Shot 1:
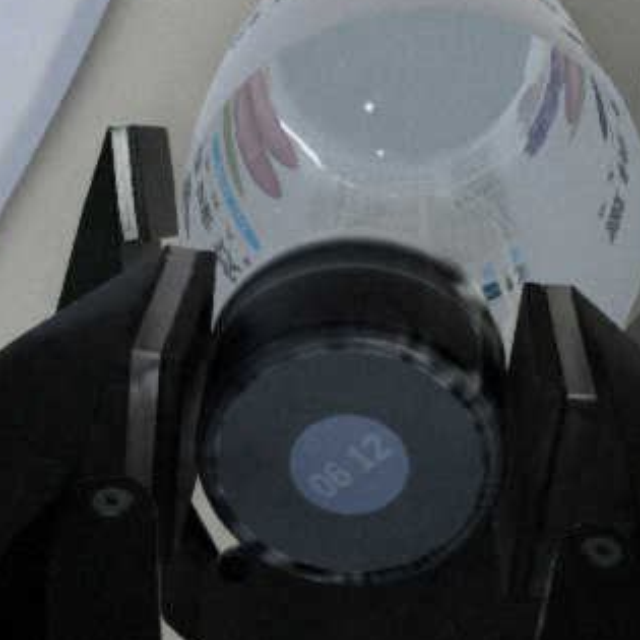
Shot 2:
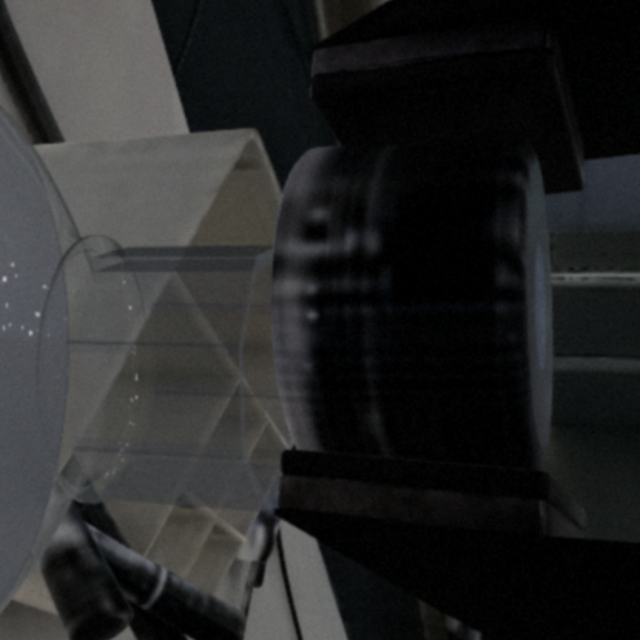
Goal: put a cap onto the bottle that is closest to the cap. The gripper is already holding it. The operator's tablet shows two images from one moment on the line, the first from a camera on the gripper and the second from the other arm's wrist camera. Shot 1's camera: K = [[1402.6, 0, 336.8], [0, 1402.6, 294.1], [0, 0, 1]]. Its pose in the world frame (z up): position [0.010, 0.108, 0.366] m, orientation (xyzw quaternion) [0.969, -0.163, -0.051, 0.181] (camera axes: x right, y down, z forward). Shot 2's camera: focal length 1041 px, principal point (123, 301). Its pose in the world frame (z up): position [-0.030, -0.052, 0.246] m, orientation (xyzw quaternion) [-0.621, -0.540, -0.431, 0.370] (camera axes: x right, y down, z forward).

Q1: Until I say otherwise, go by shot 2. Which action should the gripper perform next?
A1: Swing the cap's rear end 5.7° to the far side, pivoting on its leading end. Move the cap 6 mm toward the bottom of the picture and 2 mm to the near side. Then guide it straight on.
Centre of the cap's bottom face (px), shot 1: (357, 360)
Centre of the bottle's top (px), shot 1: (417, 351)
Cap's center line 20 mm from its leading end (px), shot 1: (349, 465)
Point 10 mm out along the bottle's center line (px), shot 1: (418, 389)
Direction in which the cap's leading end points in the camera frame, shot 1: [0.05, -0.46, 0.89]
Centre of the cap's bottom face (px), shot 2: (320, 311)
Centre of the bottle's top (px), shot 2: (271, 374)
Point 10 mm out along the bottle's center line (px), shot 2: (375, 377)
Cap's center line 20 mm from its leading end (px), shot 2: (538, 306)
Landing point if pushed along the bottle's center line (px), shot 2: (276, 310)
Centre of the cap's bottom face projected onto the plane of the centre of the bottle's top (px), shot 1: (358, 344)
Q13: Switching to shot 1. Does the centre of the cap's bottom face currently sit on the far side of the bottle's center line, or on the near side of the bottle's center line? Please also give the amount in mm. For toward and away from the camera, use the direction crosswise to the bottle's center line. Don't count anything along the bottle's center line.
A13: Near side, 1 mm
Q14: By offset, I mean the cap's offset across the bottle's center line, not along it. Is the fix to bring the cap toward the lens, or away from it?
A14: Away from the lens, 1 mm.
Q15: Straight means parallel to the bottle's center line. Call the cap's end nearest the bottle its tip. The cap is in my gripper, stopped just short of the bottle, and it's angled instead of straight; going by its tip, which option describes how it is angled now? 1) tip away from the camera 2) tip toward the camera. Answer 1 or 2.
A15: 2
